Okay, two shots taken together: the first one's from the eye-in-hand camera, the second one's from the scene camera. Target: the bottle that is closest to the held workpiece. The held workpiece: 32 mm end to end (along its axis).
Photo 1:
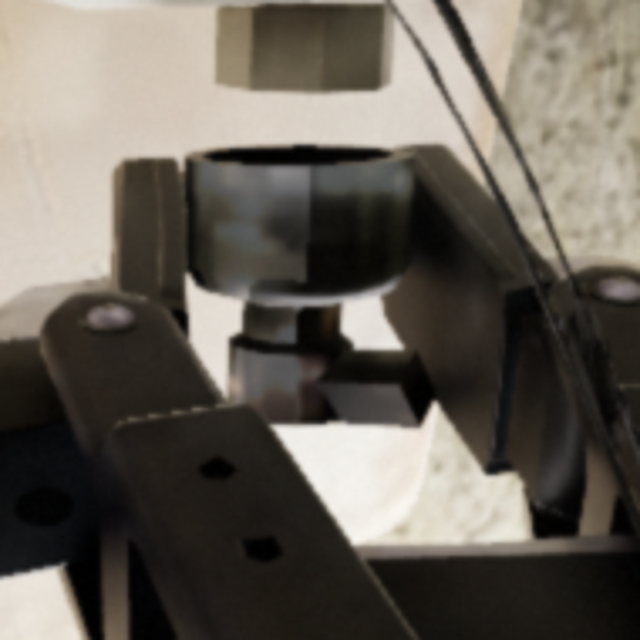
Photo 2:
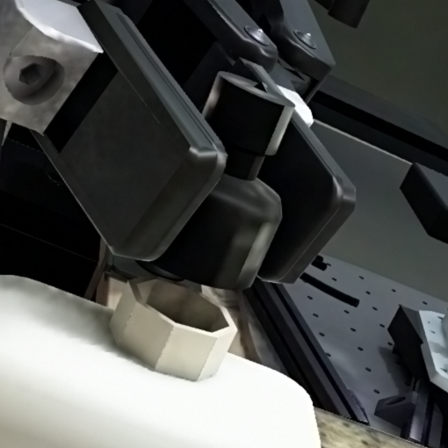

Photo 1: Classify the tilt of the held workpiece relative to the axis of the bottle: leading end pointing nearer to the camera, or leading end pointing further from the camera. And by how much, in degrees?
2 degrees further
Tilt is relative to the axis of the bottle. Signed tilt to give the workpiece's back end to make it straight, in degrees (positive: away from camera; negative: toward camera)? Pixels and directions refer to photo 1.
+2°
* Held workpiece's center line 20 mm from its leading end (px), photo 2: [233, 149]
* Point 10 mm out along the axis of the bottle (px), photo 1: [299, 171]
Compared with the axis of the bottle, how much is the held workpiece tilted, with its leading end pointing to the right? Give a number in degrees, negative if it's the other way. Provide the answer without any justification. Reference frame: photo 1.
0
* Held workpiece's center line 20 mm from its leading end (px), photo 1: [291, 323]
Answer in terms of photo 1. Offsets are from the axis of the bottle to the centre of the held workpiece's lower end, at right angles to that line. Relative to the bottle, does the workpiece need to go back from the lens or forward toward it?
Back from the lens, 2.9 mm.
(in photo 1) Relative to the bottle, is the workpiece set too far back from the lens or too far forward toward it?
Too far forward toward the lens, 2.9 mm.
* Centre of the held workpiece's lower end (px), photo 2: [186, 259]
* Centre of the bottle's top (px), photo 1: [303, 83]
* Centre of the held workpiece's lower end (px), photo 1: [297, 150]
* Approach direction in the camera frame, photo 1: [0.00, -0.97, -0.23]
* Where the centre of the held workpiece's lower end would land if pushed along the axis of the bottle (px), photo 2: [170, 296]
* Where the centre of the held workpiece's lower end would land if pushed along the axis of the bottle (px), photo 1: [299, 86]
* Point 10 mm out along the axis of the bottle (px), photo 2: [206, 253]
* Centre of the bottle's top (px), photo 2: [183, 305]
